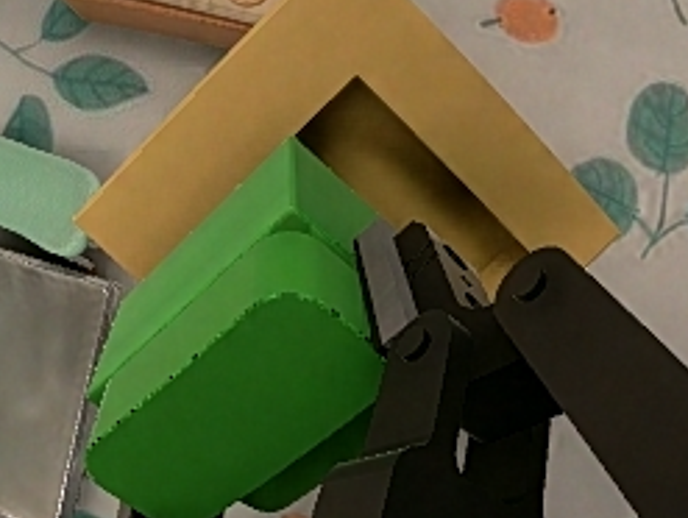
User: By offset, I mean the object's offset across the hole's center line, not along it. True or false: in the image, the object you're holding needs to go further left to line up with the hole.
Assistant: False

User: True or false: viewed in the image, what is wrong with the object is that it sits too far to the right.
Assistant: False

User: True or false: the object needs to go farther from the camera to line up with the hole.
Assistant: False

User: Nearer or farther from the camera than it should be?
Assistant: farther

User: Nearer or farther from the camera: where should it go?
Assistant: nearer

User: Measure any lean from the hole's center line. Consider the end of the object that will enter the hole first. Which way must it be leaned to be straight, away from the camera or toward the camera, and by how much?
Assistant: Away from the camera, 7°
